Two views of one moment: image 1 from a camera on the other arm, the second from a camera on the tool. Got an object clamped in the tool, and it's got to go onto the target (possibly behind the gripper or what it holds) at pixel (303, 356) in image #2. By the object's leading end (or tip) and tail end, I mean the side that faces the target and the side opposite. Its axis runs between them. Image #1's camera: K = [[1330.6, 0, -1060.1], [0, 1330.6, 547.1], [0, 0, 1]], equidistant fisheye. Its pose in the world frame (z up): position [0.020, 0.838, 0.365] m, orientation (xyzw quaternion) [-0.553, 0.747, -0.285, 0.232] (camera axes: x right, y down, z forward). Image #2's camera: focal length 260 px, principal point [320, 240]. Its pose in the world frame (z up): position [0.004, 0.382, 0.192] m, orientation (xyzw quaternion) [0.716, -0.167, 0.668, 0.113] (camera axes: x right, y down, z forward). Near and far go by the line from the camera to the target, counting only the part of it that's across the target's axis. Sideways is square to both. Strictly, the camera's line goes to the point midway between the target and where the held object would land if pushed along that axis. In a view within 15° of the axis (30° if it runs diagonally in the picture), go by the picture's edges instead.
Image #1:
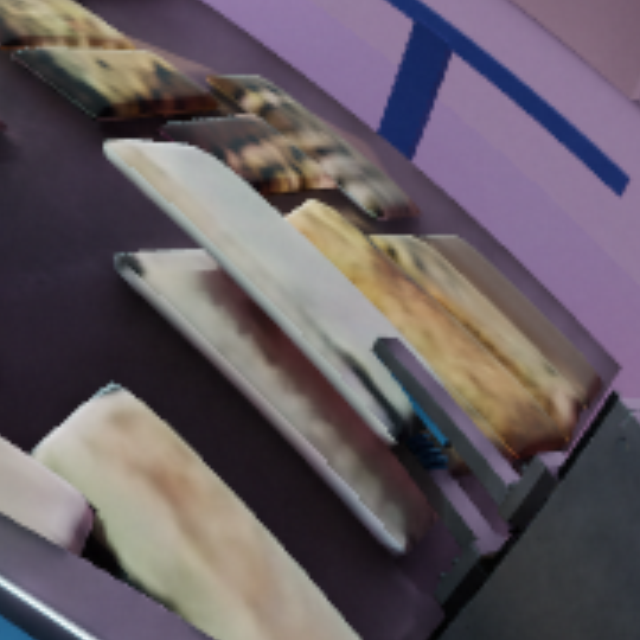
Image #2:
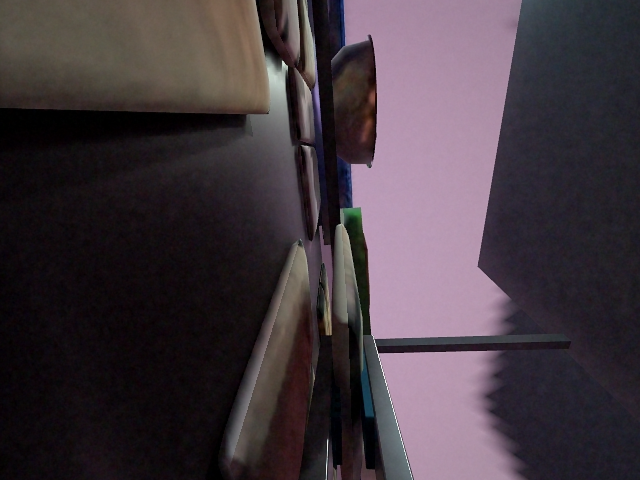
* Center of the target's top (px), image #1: [309, 365]
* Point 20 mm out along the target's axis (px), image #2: [333, 356]
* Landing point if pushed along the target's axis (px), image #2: [303, 310]
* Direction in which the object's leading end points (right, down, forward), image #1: [0.01, 0.68, 0.73]
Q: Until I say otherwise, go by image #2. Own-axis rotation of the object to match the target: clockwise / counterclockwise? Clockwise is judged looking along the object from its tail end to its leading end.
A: Counterclockwise
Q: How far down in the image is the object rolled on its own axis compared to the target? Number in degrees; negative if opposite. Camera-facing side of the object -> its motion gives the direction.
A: -6.0
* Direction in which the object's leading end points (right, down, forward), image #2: [-1.00, 0.04, 0.08]
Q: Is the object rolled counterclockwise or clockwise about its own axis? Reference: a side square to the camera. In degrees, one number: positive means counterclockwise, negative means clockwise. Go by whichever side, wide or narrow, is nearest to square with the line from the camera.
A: +31.8
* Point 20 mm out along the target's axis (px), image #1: [332, 327]
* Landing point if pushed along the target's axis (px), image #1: [256, 332]
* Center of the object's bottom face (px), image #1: [281, 288]
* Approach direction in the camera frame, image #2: [-0.99, 0.06, 0.08]
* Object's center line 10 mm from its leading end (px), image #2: [349, 308]
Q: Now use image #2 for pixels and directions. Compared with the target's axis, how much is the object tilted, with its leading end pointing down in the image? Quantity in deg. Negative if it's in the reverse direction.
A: -1.0
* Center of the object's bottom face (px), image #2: [335, 309]
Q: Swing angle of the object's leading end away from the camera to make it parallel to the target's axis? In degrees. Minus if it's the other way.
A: +0.6
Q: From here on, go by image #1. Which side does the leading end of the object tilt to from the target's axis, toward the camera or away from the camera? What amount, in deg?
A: 1.1° toward
